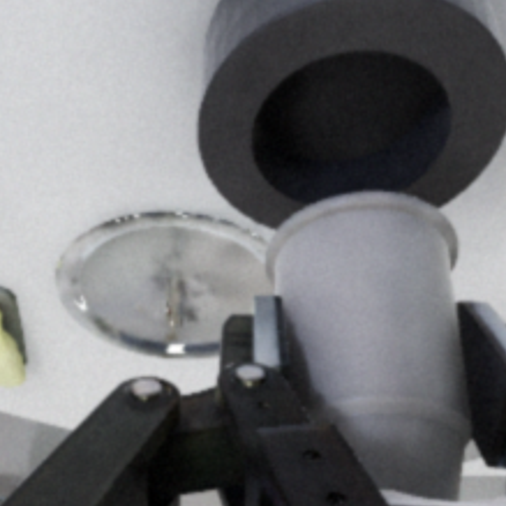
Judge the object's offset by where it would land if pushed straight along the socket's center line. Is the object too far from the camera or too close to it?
Too far from the camera, by 13 mm.

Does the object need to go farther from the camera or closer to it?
Closer to the camera, by 13 mm.

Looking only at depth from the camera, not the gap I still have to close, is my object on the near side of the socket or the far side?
It's on the far side.
